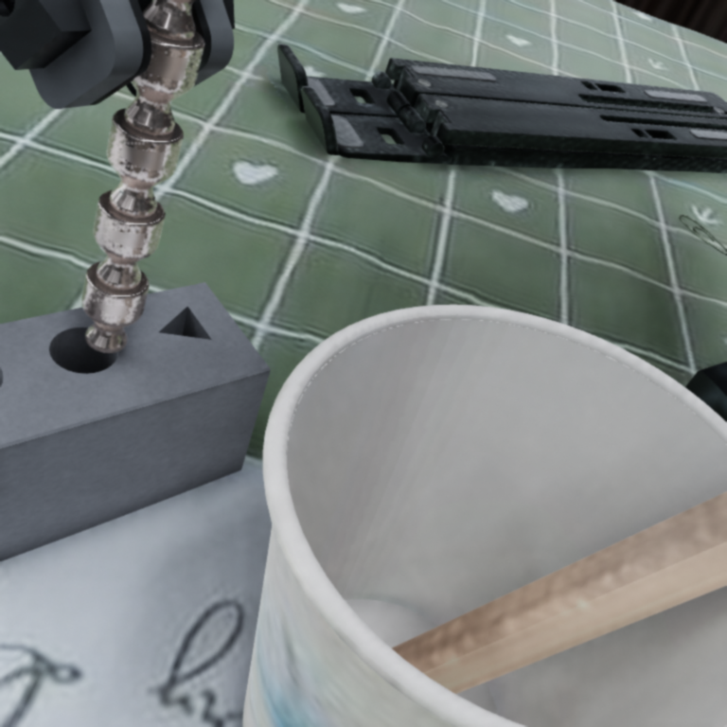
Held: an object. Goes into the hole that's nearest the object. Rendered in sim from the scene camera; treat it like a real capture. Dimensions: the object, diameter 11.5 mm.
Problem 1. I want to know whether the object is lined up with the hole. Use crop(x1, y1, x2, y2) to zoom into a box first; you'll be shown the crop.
crop(0, 160, 310, 470)
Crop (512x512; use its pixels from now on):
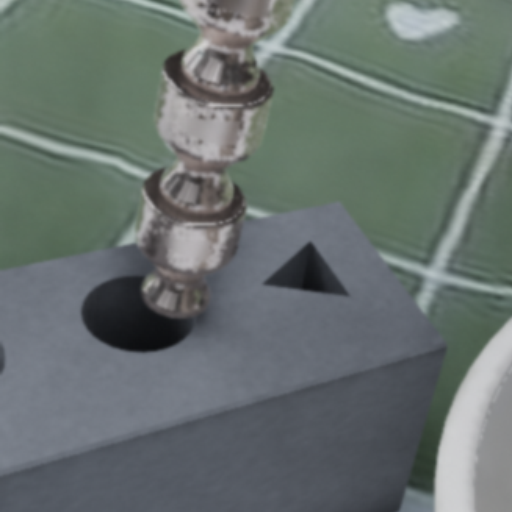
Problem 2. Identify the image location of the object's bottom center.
[175, 298]
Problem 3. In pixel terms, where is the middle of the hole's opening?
[139, 313]
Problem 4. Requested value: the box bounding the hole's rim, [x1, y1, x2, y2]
[81, 276, 196, 352]
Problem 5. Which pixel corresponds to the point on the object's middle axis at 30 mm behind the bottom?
[216, 88]
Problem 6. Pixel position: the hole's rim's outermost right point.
[196, 317]
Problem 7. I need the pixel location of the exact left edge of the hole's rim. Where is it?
[81, 308]
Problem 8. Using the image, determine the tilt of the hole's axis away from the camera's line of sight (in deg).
45°
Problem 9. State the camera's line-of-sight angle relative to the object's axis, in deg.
50°
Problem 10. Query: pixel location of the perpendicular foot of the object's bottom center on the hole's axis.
[140, 298]
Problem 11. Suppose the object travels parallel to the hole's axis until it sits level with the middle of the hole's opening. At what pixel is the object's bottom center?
[173, 313]
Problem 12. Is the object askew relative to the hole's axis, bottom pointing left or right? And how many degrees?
left, 4°
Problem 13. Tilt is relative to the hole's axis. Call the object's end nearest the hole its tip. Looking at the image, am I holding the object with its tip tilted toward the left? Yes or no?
Yes
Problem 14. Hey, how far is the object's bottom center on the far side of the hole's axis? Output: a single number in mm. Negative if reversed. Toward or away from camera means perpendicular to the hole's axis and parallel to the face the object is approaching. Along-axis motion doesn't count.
0.5
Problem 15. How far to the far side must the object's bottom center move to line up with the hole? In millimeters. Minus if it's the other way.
-0.5
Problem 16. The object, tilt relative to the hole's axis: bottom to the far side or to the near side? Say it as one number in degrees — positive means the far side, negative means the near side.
-4
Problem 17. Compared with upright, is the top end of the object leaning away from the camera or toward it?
away
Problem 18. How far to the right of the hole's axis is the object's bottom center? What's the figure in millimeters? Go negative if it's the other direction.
3.9
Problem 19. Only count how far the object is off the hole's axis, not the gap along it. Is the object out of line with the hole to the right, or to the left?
right
